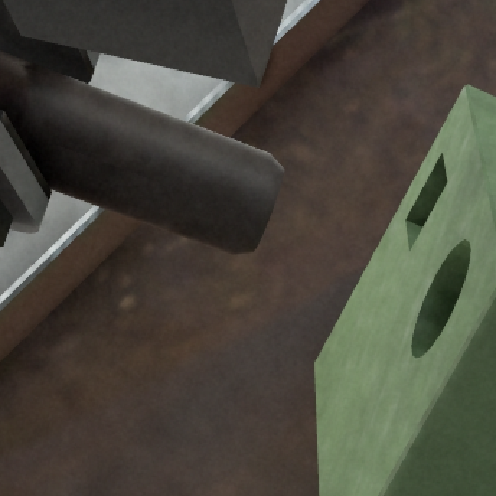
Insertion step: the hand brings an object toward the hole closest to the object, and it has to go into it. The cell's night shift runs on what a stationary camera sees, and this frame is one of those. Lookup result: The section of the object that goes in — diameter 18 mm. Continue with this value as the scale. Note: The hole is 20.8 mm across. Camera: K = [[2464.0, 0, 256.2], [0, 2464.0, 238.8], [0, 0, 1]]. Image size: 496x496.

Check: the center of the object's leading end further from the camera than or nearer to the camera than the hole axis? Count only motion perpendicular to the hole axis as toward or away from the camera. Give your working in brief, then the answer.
Leading end at (268, 210), hole at (440, 298)
Gap along the axis ≈ 30.0 mm
Pushed straight in, it lands at (430, 282)
Its miss has a component of 16.6 px further from the camera
Scale that way ≈ 1.44 px/mm
Offset = 16.6 / 1.44 = 11.5 mm
Answer: Further
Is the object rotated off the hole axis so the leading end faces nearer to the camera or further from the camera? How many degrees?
Nearer, 4°
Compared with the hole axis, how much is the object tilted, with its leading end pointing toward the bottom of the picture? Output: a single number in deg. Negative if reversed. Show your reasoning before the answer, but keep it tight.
Leading end at (268, 210)
30 mm back along its center line: (97, 146)
If it were straight, that would be at (102, 136)
The difference has a component of 11.2 px toward the bottom of the picture
At about 6.12 px/mm, that's 11.2 / 6.12 = 1.8 mm
Its rear end leans asin(1.8 / 30) = 3° that way, so its leading end points toward the top of the picture
Answer: -3
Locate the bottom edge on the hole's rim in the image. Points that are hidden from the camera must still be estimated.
(414, 358)
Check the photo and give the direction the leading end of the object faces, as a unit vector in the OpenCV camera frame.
[0.93, 0.35, 0.10]
